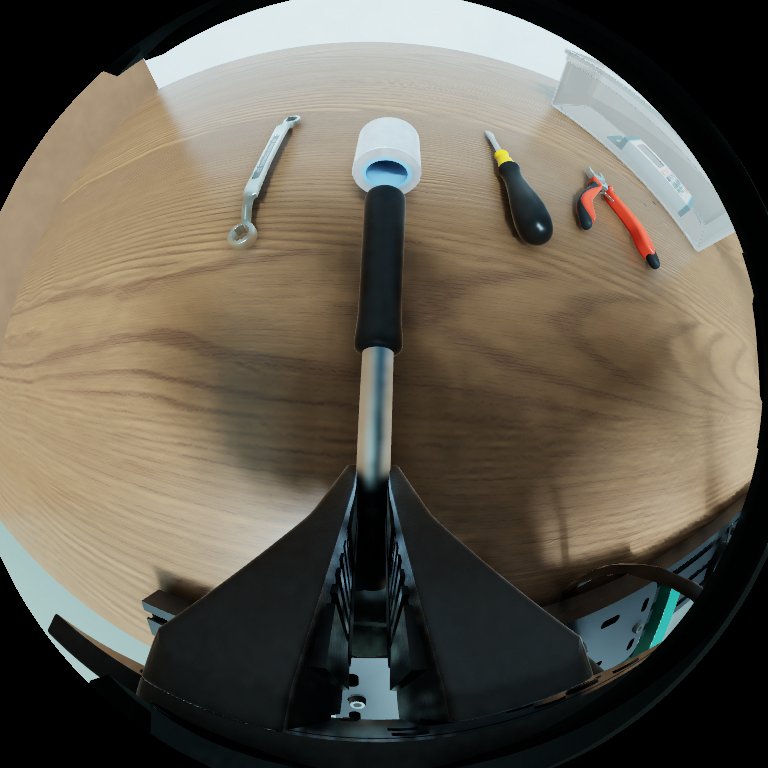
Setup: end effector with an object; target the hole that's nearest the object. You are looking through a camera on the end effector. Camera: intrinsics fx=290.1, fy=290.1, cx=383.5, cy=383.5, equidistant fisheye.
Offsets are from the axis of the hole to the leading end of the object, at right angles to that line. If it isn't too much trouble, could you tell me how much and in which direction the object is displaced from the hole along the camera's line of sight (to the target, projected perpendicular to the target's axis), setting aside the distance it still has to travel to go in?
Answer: 1 mm away from the camera
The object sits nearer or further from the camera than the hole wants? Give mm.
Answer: Further, 1 mm.
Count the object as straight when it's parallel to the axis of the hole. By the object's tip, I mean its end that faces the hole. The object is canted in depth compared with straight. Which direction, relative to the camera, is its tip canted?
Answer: Away from the camera
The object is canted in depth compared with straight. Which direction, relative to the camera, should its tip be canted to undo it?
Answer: Toward the camera
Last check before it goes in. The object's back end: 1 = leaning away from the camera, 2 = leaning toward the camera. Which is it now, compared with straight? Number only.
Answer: 2
